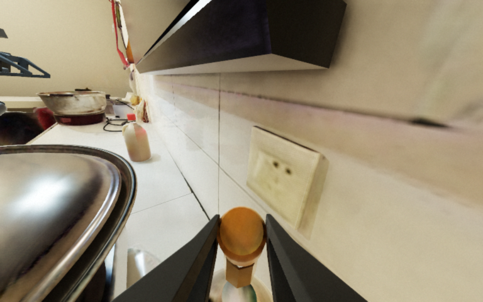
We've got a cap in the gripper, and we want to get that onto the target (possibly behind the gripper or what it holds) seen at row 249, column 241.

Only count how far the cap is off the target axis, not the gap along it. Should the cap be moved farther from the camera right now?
No
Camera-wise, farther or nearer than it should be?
Farther
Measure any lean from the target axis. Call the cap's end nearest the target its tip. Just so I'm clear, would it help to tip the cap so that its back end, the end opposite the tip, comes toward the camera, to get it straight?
No
